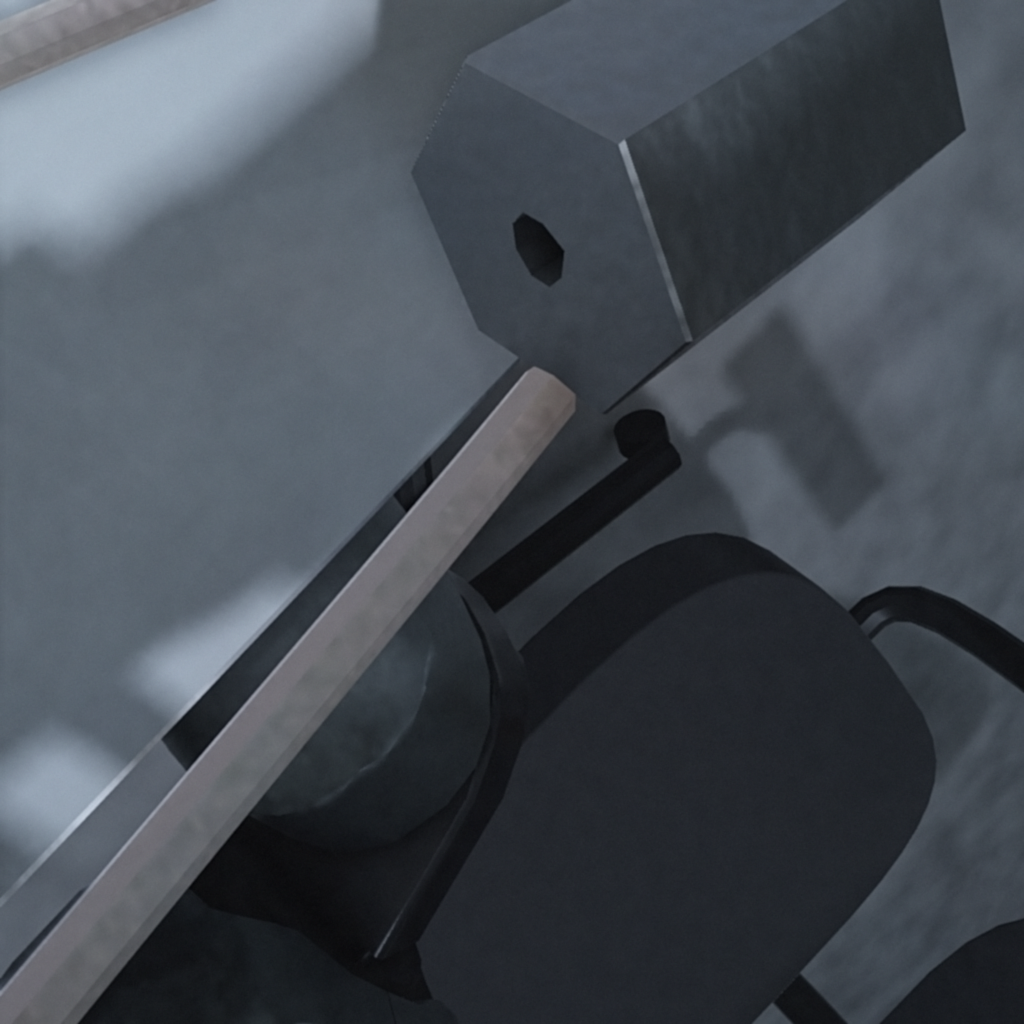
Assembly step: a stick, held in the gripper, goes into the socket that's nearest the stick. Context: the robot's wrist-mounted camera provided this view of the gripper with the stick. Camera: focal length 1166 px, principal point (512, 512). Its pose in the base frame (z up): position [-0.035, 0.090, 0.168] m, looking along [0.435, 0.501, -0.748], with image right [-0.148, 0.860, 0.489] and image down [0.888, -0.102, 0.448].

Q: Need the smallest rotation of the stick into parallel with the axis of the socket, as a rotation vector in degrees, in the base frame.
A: [6, 0, -11]

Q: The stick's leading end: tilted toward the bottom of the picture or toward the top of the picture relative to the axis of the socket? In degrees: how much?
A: Up, 13 degrees

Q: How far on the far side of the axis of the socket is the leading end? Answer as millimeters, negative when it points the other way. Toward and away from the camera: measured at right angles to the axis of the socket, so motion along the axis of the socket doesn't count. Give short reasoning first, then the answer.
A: Leading end at (551, 390), socket at (538, 251)
Gap along the axis ≈ 11.7 mm
Pushed straight in, it lands at (624, 336)
Its miss has a component of 23.8 px nearer to the camera
Scale that way ≈ 5.17 px/mm
Offset = 23.8 / 5.17 = 4.6 mm
So: -4.6

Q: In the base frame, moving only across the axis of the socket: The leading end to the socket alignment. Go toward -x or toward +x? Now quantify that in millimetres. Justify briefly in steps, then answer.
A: Move toward the bottom of the picture ≈ -13.3 mm, along [0.69, 0.46, 0.55]
Move further from the camera ≈ 4.6 mm, along [0.60, 0.07, -0.80]
x: -13.3 × 0.69 + 4.6 × 0.6 = -6.4 mm
So: -x, 6.4 mm

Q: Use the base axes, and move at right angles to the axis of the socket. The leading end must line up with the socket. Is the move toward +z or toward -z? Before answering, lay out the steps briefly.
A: Move toward the bottom of the picture ≈ -13.3 mm, along [0.69, 0.46, 0.55]
Move further from the camera ≈ 4.6 mm, along [0.60, 0.07, -0.80]
z: -13.3 × 0.55 + 4.6 × -0.8 = -11.0 mm
So: -z
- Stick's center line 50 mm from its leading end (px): (236, 770)
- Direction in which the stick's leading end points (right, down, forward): [0.58, -0.73, 0.36]
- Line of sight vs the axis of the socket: 56 degrees
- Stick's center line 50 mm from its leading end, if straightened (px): (156, 682)
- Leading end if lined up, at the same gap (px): (463, 300)
